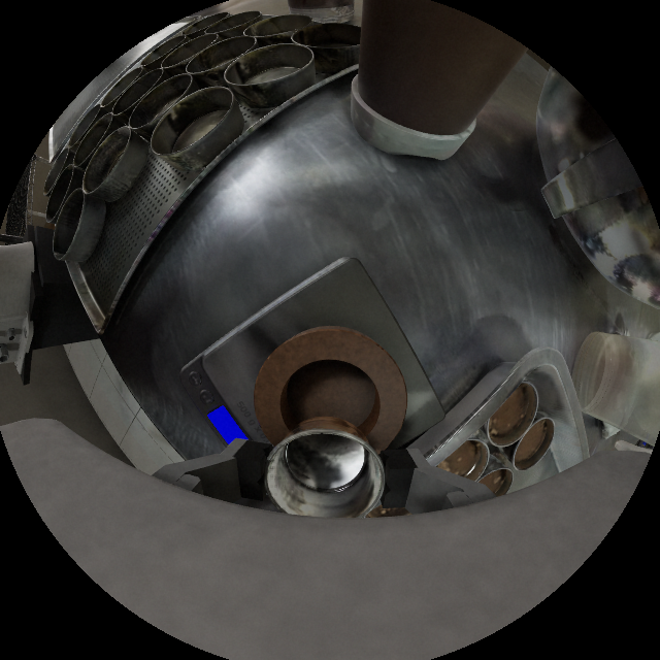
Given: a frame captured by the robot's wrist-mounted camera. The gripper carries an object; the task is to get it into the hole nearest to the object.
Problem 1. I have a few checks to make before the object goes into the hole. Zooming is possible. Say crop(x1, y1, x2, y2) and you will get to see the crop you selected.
crop(170, 280, 450, 560)
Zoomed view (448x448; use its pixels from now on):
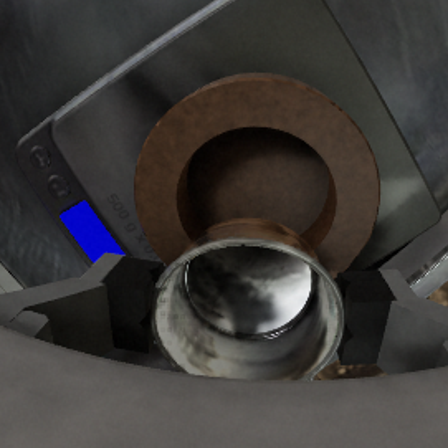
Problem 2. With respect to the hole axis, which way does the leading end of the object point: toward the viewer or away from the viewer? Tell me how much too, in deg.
9.9 degrees away
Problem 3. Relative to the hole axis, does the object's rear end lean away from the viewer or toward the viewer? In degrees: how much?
9.9 degrees toward
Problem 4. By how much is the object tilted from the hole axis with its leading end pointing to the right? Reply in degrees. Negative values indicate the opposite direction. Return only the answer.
-0.3
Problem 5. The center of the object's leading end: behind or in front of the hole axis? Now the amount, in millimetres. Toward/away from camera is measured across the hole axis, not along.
21.3 mm behind
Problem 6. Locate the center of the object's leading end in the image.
[249, 282]
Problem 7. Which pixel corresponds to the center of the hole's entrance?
[255, 205]
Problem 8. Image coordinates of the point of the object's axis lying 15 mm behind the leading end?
[247, 309]
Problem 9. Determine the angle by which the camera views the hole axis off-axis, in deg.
23.9
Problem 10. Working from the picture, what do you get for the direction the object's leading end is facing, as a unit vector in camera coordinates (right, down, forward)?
[0.01, 0.09, 1.00]
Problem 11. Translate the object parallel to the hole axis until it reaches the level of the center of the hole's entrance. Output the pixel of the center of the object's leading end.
[250, 271]
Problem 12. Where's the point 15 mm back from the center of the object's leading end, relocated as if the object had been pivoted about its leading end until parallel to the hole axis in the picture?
[246, 317]
